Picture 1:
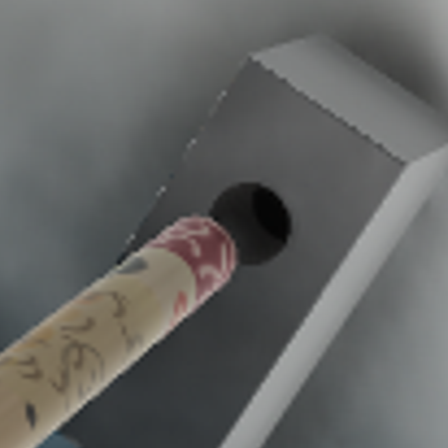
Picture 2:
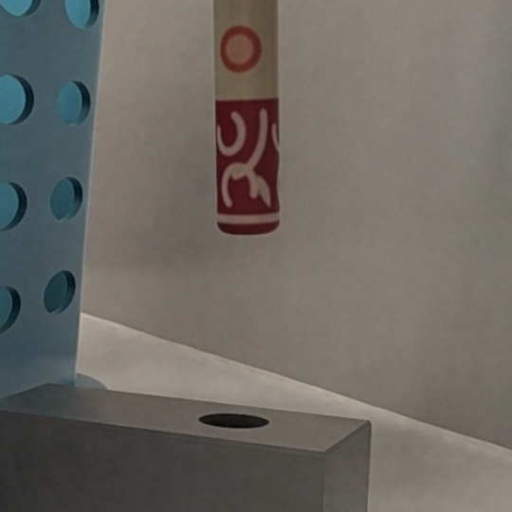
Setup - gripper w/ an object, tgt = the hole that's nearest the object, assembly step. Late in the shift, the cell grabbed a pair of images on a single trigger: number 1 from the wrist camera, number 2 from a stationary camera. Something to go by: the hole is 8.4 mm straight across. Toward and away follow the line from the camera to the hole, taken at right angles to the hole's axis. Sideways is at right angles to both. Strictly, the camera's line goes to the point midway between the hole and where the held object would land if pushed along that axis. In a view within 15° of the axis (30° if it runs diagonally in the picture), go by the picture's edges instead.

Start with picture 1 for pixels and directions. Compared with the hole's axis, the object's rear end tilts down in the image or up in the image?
Down
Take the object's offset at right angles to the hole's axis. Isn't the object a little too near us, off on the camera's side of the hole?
Yes
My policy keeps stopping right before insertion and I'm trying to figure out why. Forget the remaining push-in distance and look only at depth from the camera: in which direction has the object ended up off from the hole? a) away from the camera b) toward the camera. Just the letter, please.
b
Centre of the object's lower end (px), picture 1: (201, 251)
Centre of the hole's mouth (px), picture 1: (249, 223)
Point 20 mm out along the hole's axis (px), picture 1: (191, 252)
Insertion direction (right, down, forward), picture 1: [0.41, -0.08, 0.91]
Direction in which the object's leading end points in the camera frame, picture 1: [0.38, -0.14, 0.92]
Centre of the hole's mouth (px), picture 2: (233, 420)
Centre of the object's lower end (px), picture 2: (248, 233)
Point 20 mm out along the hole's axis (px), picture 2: (239, 255)
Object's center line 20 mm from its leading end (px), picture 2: (246, 59)
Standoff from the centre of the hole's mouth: 23 mm
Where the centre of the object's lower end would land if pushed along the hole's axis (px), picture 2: (241, 424)
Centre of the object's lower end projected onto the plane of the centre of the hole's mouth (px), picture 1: (266, 219)
